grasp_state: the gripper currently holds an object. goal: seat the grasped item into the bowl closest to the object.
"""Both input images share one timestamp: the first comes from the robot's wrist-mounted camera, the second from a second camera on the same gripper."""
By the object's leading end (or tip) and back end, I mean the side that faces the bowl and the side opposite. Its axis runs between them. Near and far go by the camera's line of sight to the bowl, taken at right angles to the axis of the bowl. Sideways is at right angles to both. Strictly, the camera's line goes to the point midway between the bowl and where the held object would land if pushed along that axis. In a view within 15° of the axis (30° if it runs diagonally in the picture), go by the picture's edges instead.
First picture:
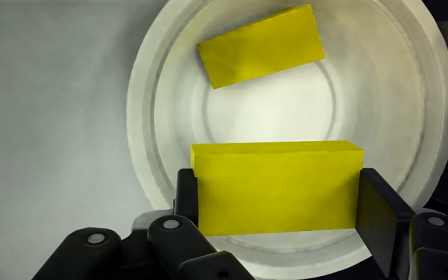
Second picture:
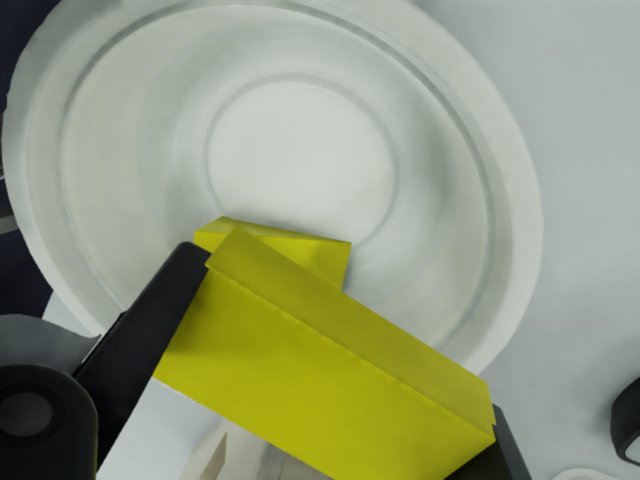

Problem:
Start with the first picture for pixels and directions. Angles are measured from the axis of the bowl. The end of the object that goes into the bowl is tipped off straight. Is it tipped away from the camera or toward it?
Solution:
toward
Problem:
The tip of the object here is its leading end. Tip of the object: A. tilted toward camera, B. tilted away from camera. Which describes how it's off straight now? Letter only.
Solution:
A
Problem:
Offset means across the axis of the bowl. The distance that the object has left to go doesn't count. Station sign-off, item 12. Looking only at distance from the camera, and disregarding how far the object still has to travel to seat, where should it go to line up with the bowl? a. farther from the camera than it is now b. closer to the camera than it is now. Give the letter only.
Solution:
a
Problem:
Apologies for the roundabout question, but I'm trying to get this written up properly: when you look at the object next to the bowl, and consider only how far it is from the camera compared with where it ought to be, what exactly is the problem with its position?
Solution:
It's too close to the camera
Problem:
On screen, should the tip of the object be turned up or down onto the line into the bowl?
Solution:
down
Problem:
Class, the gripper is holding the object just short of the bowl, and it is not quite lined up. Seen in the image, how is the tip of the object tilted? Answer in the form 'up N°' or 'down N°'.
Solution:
up 3.8°
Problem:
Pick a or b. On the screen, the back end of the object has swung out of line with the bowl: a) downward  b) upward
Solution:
a
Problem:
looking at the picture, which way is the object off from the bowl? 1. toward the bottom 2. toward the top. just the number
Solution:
1
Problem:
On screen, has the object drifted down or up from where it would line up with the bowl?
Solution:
Down
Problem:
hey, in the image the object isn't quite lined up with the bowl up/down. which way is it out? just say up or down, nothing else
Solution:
down
